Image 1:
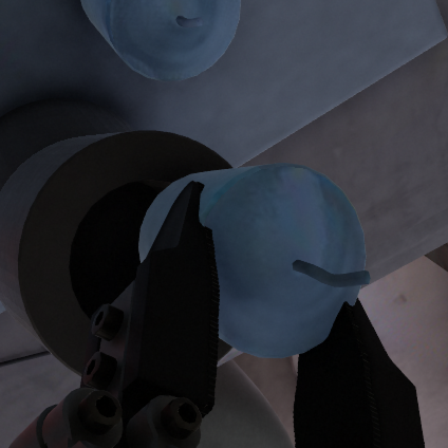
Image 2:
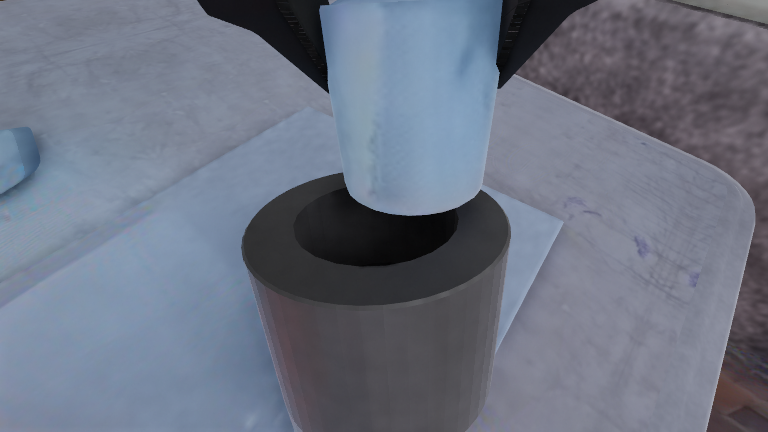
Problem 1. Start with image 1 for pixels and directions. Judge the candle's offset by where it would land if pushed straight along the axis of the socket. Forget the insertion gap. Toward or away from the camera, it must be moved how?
Toward the camera
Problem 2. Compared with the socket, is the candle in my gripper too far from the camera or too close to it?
It's too far from the camera.
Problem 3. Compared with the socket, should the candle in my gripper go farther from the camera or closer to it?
It should go closer to the camera.
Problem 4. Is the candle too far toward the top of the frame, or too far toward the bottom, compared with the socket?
Too far toward the top
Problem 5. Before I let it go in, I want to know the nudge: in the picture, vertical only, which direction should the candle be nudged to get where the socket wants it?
Down
